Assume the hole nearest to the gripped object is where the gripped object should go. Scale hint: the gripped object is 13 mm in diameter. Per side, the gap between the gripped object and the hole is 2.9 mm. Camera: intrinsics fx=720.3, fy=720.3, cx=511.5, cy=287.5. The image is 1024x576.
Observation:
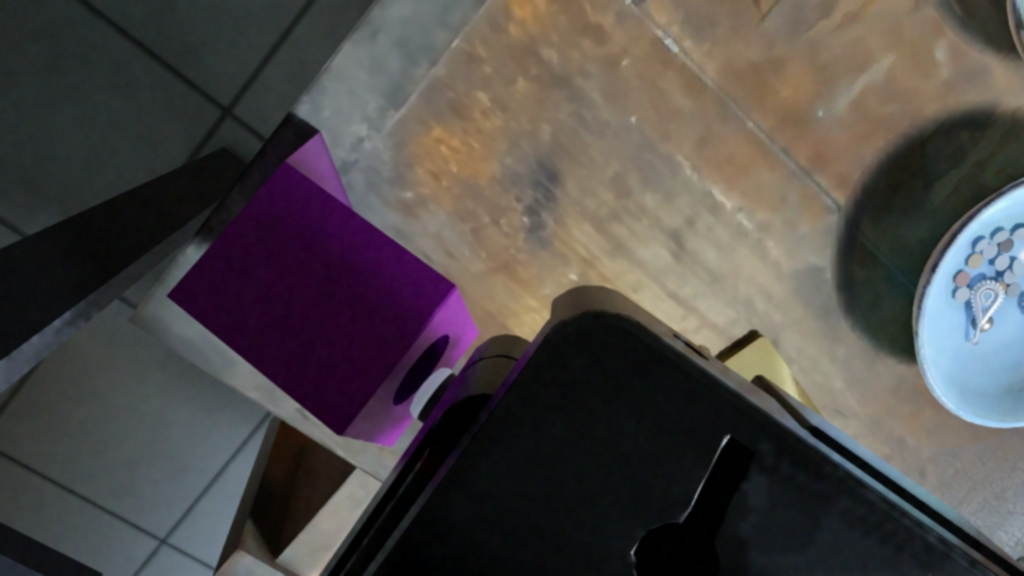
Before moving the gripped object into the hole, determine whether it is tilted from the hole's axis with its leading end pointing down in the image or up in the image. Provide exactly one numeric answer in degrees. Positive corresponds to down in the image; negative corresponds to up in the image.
0
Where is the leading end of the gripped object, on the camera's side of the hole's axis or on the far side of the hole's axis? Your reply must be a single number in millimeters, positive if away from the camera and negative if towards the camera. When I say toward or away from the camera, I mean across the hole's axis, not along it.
5
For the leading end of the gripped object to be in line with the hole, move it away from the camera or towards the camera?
Towards
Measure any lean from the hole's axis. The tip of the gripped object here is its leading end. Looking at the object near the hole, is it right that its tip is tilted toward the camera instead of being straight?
Yes
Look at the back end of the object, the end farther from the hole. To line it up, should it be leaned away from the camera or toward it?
Toward it
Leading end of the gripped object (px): (422, 386)
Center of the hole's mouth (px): (421, 370)
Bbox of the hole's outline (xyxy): [392, 334, 449, 406]
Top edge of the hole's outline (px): (449, 335)
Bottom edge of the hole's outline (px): (394, 405)
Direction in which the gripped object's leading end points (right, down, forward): [-0.80, -0.59, 0.13]
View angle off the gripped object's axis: 81 degrees
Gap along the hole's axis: 1 mm
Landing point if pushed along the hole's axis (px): (418, 382)
